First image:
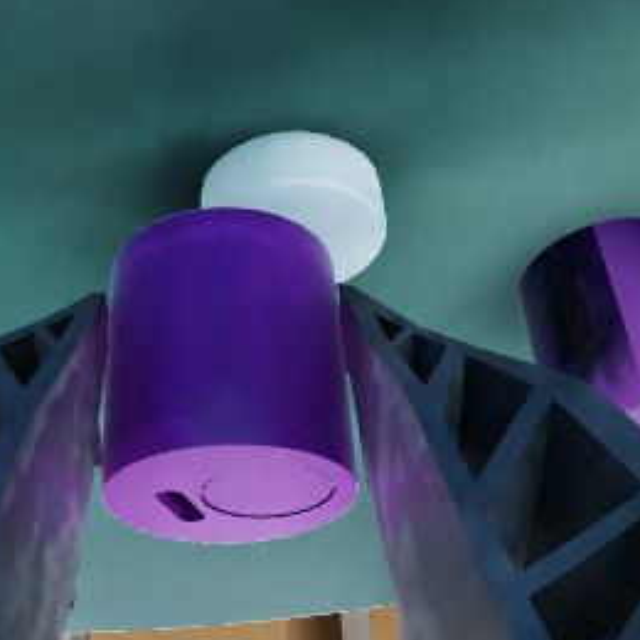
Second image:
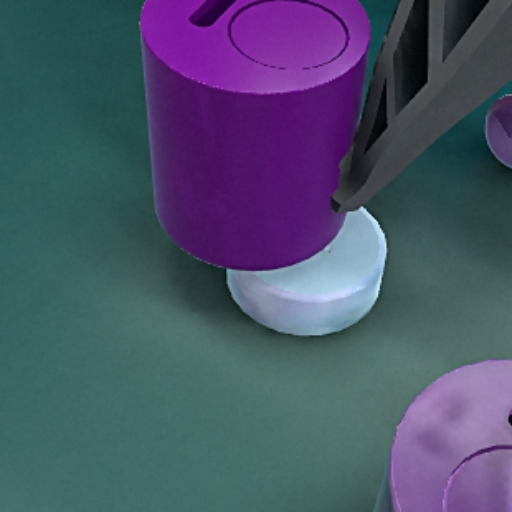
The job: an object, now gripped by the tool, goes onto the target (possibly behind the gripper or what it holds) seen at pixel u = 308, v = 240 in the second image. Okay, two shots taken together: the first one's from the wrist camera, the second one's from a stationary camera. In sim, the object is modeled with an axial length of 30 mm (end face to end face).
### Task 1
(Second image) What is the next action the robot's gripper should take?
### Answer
Move the object 8 mm right and 4 mm closer to the camera. Then slide it straight on.
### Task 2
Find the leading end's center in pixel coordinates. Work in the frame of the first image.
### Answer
(223,275)
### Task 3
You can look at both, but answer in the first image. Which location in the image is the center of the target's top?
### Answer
(294,241)
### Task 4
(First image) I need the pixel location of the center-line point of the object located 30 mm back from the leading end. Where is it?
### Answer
(230,499)
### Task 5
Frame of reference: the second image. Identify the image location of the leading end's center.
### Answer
(252,200)
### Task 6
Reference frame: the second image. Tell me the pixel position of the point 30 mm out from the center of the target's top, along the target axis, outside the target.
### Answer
(328,66)
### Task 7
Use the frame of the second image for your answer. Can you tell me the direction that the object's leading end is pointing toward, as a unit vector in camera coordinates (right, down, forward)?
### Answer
[-0.10, 0.65, 0.75]
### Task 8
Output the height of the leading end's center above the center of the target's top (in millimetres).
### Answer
3 mm
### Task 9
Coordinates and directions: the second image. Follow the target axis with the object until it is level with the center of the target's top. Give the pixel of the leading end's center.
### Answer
(251,215)
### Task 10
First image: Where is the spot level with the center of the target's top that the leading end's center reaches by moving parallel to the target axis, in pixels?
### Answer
(222,256)
